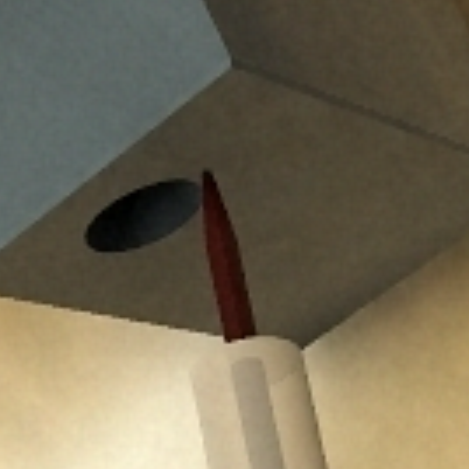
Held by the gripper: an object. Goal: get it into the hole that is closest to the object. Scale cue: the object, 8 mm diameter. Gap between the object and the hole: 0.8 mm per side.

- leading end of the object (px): (206, 172)
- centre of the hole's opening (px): (144, 216)
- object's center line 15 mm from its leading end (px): (243, 353)
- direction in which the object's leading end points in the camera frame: [-0.19, -0.90, 0.39]
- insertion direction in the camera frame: [-0.40, -0.87, 0.28]
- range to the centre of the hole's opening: 16.5 cm
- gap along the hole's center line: 1.3 mm
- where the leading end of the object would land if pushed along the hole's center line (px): (199, 158)
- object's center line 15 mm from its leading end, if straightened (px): (289, 348)

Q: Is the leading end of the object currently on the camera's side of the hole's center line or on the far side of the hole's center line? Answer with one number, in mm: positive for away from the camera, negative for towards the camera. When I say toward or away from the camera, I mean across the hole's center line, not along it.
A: -5.1

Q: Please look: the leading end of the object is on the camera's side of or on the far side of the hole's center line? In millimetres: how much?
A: 5.1 mm to the camera's side

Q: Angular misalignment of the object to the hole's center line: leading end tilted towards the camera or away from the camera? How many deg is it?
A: 7 degrees away

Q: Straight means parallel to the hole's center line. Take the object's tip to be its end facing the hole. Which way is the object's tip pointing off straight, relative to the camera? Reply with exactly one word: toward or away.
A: away

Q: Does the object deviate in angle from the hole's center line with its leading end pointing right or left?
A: right

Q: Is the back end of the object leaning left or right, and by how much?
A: Left, 12°
